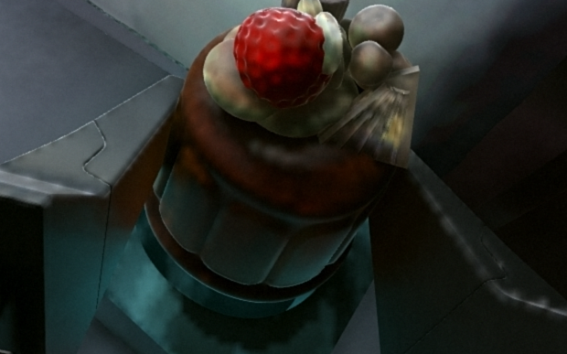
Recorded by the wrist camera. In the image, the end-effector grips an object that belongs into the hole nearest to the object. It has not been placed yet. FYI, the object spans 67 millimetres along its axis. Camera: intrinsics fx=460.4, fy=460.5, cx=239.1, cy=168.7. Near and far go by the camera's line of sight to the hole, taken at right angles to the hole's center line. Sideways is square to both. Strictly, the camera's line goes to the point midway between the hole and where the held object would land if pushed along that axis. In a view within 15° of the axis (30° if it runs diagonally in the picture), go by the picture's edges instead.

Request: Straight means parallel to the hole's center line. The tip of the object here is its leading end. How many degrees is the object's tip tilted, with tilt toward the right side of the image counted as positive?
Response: 4°
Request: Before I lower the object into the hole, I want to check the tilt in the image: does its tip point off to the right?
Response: Yes
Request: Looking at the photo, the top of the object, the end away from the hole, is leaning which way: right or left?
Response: left
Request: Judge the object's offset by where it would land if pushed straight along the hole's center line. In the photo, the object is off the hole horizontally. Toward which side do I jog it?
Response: The left side
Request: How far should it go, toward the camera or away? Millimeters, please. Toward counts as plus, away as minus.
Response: +1 mm
